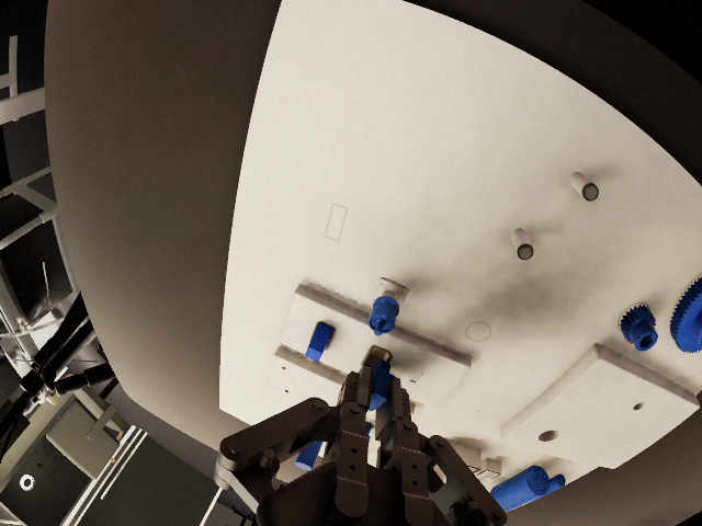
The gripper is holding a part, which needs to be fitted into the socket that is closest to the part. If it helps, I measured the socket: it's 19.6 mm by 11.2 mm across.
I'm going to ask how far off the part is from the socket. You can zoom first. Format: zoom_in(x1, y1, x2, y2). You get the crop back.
zoom_in(320, 330, 430, 440)
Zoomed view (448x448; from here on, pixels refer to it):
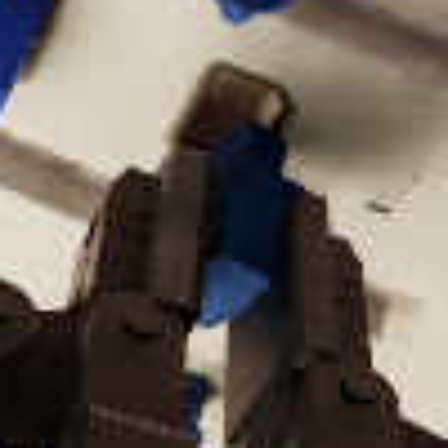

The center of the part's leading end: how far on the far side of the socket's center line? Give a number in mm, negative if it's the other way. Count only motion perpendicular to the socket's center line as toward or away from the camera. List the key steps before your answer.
Leading end at (242, 150), socket at (231, 120)
Gap along the axis ≈ 3.0 mm
Pushed straight in, it lands at (246, 136)
Its miss has a component of 11.8 px away from the camera
Scale that way ≈ 4.17 px/mm
Offset = 11.8 / 4.17 = 2.8 mm
So: 2.8

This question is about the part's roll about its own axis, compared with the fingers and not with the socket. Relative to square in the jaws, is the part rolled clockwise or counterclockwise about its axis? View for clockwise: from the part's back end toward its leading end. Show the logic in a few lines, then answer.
Across its leading end, its midline runs from (221, 140) to (263, 161)
Square in the fingers, that would run from (219, 142) to (266, 159)
So it's rolled about 14° clockwise
So: Clockwise

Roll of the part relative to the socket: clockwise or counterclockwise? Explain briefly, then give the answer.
Across its leading end, its midline runs from (221, 140) to (263, 161)
Matched to the socket, that would run from (218, 142) to (266, 158)
So it's rolled about 14° clockwise
So: Clockwise

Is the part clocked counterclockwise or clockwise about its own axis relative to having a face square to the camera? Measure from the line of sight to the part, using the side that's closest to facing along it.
Clockwise

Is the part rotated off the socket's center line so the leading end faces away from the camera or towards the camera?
Towards

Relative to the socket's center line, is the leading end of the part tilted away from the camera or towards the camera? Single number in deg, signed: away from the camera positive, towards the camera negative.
-6

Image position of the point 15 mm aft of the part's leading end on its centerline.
(226, 232)

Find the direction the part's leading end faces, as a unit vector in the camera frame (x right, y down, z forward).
[0.21, -0.61, 0.76]

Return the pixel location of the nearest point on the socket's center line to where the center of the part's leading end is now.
(227, 134)

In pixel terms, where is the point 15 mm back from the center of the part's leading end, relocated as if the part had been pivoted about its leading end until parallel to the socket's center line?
(221, 225)
